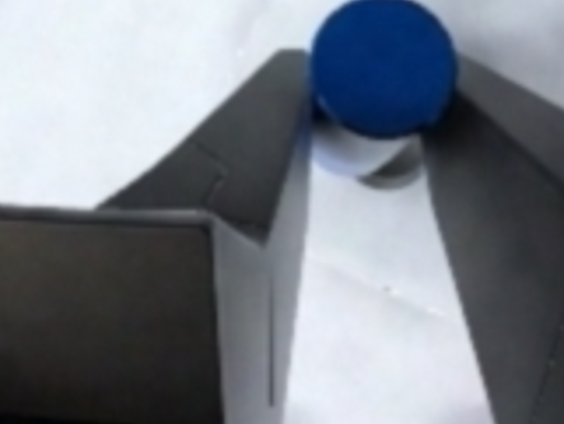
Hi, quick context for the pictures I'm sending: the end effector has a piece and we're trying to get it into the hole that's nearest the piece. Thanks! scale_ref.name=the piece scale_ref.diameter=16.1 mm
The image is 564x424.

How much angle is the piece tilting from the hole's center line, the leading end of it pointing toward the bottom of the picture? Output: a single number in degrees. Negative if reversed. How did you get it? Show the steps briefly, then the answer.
Leading end at (350, 129)
30 mm back along its center line: (366, 97)
If it were straight, that would be at (330, 152)
The difference has a component of 54.3 px toward the top of the picture
At about 7.72 px/mm, that's 54.3 / 7.72 = 7.0 mm
Its rear end leans asin(7.0 / 30) = 13° that way, so its leading end points toward the bottom of the picture
Answer: 13
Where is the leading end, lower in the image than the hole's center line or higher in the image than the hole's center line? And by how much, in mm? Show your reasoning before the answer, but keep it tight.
Leading end at (350, 129), hole at (387, 143)
Gap along the axis ≈ 10.1 mm
Pushed straight in, it lands at (354, 123)
Its miss has a component of 19.9 px toward the top of the picture
Scale that way ≈ 5.61 px/mm
Offset = 19.9 / 5.61 = 3.5 mm
Answer: higher, 3.5 mm
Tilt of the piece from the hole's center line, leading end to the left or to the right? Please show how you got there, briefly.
Leading end at (350, 129)
30 mm back along its center line: (366, 97)
If it were straight, that would be at (330, 152)
The difference has a component of 35.9 px to the right
At about 7.76 px/mm, that's 35.9 / 7.76 = 4.6 mm
Its rear end leans asin(4.6 / 30) = 9° that way, so its leading end points to the left
Answer: left
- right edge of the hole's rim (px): (435, 143)
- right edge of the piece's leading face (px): (398, 130)
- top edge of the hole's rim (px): (387, 95)
